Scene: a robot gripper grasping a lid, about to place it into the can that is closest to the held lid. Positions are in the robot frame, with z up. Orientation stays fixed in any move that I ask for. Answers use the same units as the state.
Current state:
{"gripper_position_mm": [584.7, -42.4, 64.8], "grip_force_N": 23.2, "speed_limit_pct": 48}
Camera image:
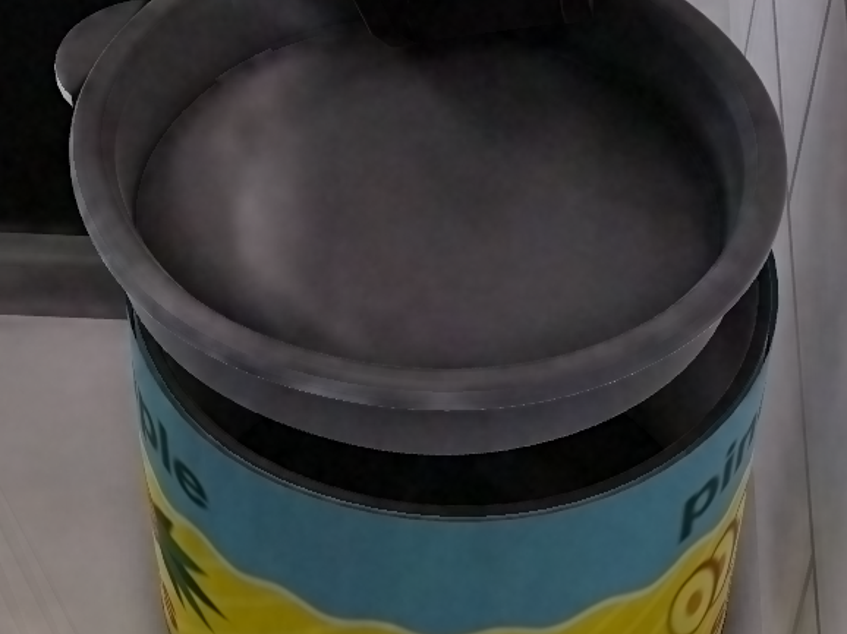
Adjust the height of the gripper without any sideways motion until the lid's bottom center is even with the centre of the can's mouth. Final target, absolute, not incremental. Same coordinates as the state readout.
[584.7, -42.4, 55.7]
